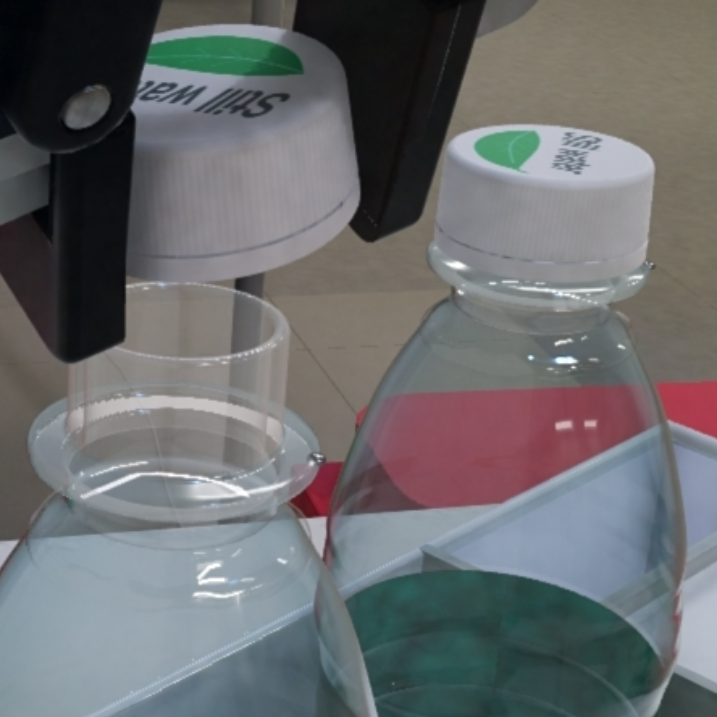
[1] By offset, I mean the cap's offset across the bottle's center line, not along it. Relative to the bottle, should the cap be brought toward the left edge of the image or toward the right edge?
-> It should be brought toward the left edge.

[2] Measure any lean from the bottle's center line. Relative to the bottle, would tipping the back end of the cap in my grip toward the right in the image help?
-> Yes

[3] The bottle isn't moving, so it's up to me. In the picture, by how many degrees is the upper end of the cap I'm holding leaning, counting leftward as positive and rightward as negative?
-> 10°

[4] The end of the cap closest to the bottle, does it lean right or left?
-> It leans right.

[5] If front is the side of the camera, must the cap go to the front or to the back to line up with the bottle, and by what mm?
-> To the front, 1.3 mm.

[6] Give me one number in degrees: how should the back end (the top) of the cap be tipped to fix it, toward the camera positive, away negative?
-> -10°

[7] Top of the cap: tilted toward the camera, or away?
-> Toward
